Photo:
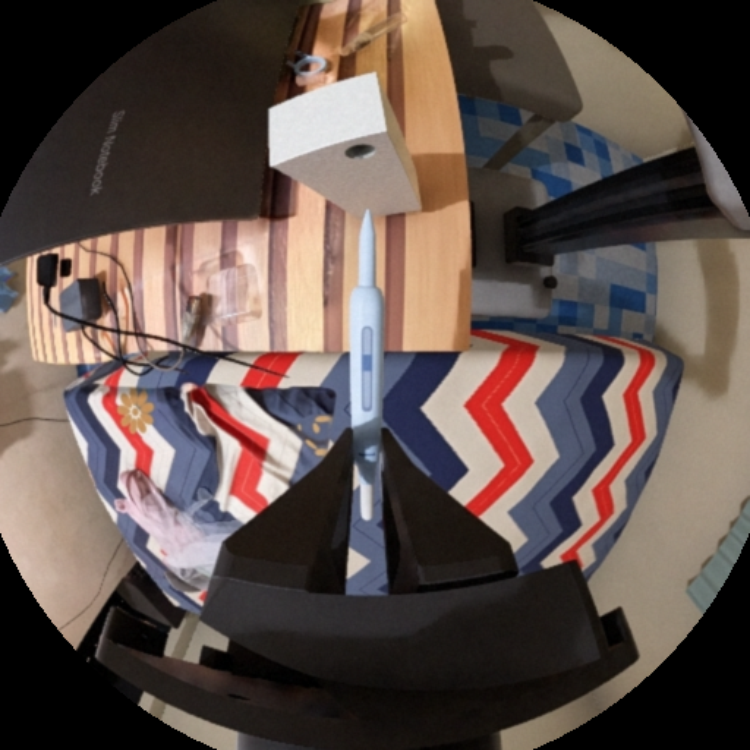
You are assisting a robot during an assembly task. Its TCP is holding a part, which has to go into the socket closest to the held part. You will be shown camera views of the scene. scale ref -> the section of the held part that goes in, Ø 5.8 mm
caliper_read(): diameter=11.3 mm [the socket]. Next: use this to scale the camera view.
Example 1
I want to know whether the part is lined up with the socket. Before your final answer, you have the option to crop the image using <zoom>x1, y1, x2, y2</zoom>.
<zoom>230, 100, 460, 330</zoom>
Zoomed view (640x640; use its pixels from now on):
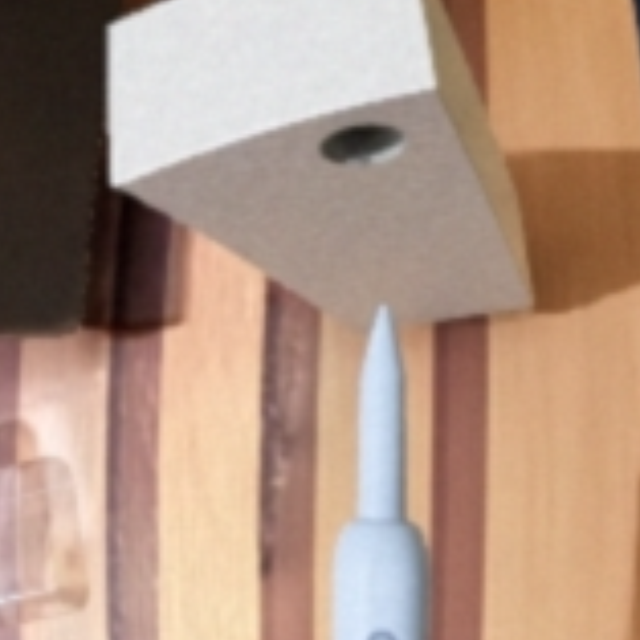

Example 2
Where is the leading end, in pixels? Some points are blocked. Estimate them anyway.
(384, 306)

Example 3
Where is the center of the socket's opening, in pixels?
(363, 145)

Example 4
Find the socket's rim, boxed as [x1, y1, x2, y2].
[318, 124, 407, 165]

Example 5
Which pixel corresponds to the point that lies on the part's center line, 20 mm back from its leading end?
(382, 462)

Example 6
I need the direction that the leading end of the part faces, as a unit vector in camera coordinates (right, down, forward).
[0.01, -0.94, -0.34]

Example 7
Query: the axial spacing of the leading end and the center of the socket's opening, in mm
24.0

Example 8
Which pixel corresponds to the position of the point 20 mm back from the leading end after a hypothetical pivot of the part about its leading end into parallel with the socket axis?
(403, 460)

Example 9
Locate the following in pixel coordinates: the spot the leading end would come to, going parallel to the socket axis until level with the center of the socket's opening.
(363, 144)

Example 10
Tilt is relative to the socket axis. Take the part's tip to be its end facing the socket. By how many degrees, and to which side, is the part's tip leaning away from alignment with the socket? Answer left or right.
7 degrees, right

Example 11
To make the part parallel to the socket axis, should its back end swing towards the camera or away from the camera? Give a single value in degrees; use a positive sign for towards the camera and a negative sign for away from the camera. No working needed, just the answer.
4

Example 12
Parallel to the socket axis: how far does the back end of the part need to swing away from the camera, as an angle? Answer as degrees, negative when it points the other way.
-4
